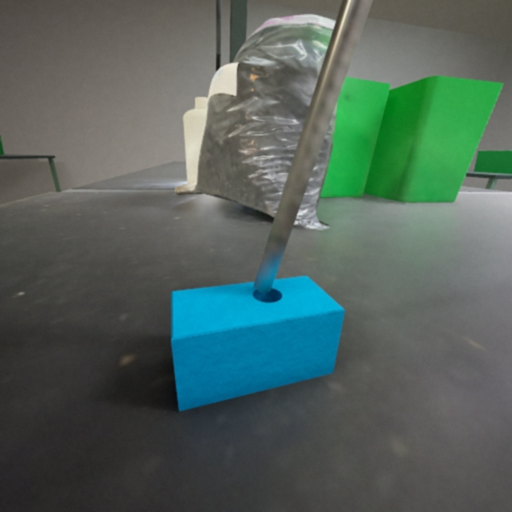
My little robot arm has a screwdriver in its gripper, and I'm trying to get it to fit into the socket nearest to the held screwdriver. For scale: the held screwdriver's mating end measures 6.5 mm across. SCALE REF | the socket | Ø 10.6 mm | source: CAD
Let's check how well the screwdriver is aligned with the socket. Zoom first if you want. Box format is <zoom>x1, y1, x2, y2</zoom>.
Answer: <zoom>210, 210, 310, 310</zoom>
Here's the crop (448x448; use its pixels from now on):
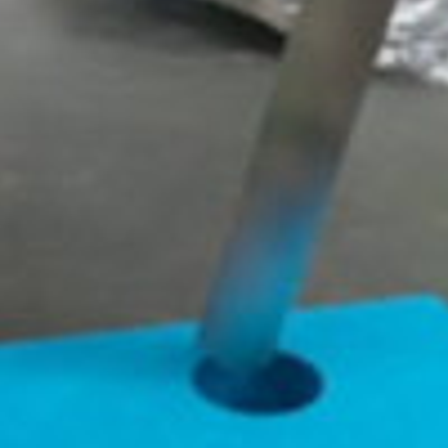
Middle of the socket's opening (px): [257, 379]
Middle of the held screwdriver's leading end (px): [232, 351]
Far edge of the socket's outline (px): [258, 347]
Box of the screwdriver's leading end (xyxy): [193, 327, 270, 375]
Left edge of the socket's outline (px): [189, 375]
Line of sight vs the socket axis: 59.8 degrees
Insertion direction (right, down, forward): [-0.03, 0.93, 0.37]
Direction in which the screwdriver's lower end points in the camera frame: [-0.26, 0.86, 0.43]

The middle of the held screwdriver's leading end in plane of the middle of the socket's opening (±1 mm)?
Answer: Yes
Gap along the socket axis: 1 mm
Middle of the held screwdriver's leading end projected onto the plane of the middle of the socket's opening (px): [232, 359]

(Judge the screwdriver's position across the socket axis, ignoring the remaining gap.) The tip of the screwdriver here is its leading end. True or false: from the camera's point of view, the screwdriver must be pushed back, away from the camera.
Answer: False

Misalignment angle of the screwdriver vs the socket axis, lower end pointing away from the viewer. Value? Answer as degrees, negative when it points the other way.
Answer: 4.1
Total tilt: 14.0 degrees
